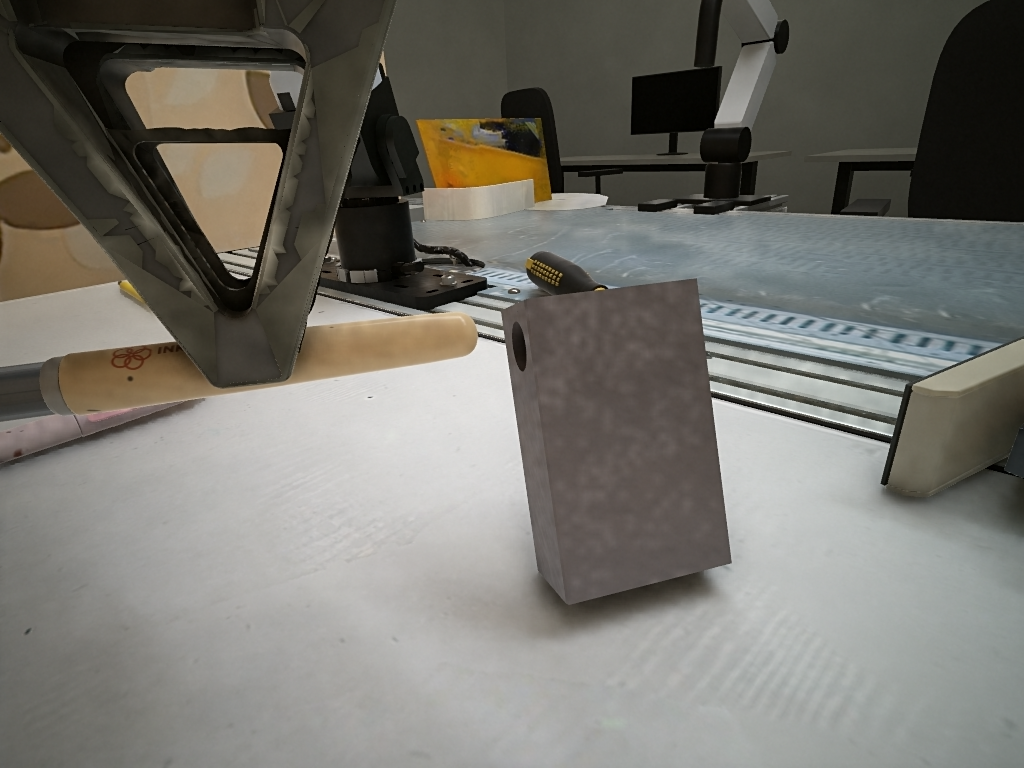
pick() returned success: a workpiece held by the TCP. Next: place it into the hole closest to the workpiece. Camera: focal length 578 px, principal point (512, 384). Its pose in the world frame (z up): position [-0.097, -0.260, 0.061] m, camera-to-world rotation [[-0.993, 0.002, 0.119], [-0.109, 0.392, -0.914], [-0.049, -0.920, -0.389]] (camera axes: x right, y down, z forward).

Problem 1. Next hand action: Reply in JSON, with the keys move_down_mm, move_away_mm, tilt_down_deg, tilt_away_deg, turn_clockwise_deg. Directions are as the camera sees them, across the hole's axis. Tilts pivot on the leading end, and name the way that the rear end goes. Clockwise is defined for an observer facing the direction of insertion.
{"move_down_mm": 4.7, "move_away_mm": 7.4, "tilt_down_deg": 0, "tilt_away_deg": 1, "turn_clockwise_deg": 0}

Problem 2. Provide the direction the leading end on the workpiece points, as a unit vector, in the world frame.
[-0.92, -0.38, 0.00]

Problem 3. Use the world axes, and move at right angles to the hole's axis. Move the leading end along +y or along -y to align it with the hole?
-y

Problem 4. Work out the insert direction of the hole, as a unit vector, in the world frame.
[-0.93, -0.38, 0.00]

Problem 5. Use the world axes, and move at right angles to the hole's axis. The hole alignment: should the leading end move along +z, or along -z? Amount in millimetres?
7 mm -z
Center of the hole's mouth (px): (519, 346)
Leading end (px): (476, 332)
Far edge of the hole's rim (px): (512, 347)
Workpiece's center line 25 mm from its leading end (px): (365, 346)
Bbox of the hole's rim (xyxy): [512, 321, 526, 371]
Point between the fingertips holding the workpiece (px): (256, 373)
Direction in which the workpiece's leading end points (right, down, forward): [0.96, -0.15, 0.24]
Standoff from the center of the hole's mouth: 12 mm
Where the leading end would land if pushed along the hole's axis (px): (524, 326)
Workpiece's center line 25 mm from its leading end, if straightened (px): (365, 347)
